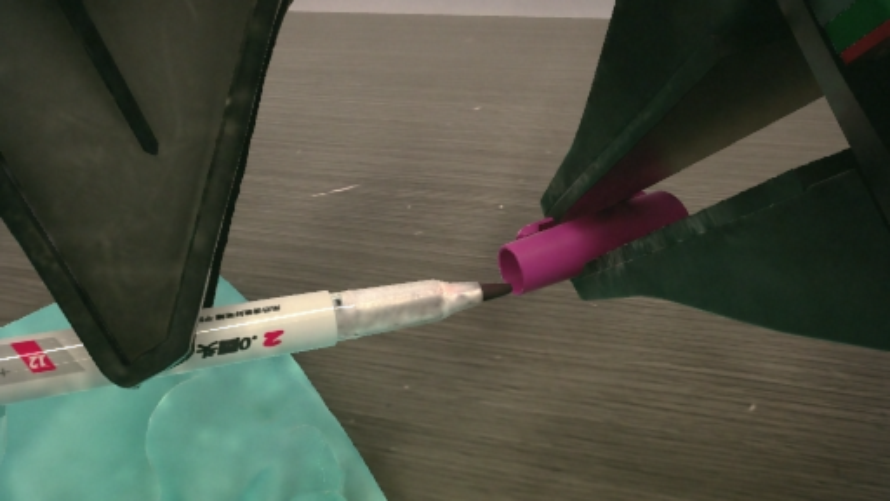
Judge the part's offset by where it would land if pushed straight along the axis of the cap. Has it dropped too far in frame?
Yes
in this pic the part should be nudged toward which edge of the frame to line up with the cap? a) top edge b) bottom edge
a
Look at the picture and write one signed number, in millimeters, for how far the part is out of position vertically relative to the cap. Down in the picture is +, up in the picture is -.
+3 mm
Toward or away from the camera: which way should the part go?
Away from the camera
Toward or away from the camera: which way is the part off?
Toward the camera
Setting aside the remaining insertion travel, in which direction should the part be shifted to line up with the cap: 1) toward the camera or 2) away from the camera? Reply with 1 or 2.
2
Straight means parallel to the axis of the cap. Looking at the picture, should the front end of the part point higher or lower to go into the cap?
higher
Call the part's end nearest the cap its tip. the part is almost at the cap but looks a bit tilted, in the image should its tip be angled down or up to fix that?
its tip should be angled up.
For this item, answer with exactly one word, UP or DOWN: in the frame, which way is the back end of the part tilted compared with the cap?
UP
